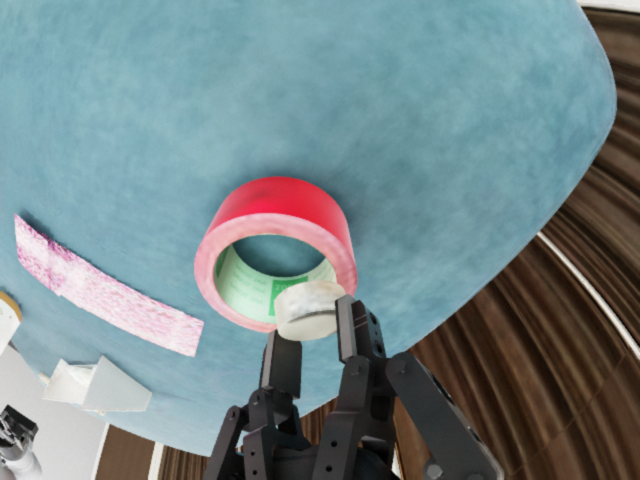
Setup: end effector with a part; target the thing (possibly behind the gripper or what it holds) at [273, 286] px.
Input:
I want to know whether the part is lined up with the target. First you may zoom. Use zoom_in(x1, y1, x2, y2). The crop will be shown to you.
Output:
zoom_in(120, 100, 480, 460)
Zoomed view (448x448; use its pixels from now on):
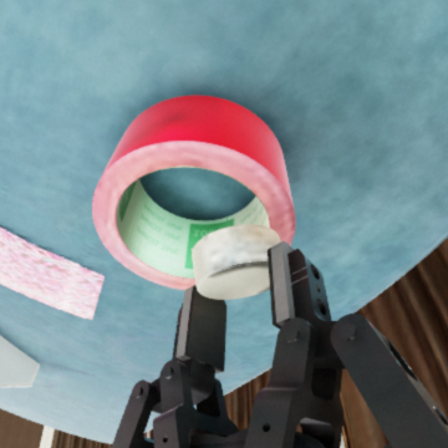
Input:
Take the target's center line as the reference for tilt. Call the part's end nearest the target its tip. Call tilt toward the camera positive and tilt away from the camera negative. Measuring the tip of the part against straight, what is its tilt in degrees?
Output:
+14.0°
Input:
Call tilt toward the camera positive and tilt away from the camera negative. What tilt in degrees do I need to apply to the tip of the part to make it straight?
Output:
-14.0°
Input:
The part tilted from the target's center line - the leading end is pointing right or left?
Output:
Left
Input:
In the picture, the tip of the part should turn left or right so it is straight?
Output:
right
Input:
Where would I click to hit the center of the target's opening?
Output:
[191, 232]
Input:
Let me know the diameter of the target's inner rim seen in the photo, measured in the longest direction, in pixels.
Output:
156 px
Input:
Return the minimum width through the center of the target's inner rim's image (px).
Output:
111 px
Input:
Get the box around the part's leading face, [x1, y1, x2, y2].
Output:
[191, 223, 278, 266]
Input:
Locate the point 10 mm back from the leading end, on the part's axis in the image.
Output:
[239, 266]
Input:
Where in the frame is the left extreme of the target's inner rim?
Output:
[115, 224]
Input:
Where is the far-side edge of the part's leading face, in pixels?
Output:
[230, 266]
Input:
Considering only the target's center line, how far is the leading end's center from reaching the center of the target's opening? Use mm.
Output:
10 mm
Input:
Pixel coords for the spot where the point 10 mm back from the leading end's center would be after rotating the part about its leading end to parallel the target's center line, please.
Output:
[235, 264]
